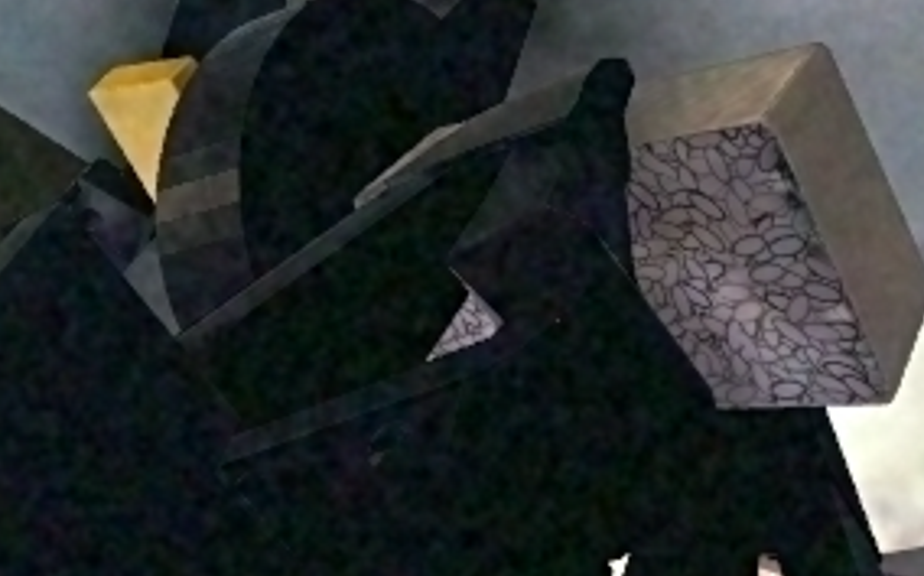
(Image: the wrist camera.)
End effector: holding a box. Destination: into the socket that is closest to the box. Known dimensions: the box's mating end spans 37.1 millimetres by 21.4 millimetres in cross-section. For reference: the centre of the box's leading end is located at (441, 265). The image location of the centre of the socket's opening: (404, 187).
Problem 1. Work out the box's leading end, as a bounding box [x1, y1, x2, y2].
[347, 128, 525, 416]

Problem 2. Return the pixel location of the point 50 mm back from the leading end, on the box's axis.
(701, 232)

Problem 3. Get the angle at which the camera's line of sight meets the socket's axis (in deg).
50.1°

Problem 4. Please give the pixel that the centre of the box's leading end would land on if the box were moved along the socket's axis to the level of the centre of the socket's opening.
(401, 274)

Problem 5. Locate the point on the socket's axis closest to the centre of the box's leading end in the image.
(443, 177)

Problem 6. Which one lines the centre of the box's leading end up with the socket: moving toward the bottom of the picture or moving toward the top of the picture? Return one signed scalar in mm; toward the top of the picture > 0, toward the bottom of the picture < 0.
13.3

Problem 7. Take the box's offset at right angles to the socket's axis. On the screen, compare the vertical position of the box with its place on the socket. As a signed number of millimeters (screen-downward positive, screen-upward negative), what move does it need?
-13.3 mm

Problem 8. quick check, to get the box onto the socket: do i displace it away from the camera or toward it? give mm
away from the camera, 4.3 mm

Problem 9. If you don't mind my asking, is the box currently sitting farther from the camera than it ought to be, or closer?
closer

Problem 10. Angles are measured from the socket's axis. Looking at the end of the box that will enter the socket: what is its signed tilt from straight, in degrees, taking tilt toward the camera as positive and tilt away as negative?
-7.5°

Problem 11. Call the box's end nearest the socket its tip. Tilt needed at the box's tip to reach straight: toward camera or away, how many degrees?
Toward, 7.5°

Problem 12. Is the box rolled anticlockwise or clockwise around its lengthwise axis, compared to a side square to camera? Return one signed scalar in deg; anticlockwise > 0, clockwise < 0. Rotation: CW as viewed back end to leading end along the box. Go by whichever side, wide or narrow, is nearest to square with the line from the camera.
29.1

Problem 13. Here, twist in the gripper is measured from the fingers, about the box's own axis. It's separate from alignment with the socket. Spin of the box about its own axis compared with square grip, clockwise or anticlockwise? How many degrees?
Clockwise, 14.0°

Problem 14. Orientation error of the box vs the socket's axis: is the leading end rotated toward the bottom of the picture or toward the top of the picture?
Up

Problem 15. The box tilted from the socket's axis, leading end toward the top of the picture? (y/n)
Yes

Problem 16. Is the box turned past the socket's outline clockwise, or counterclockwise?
clockwise

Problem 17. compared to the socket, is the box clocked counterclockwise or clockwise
clockwise
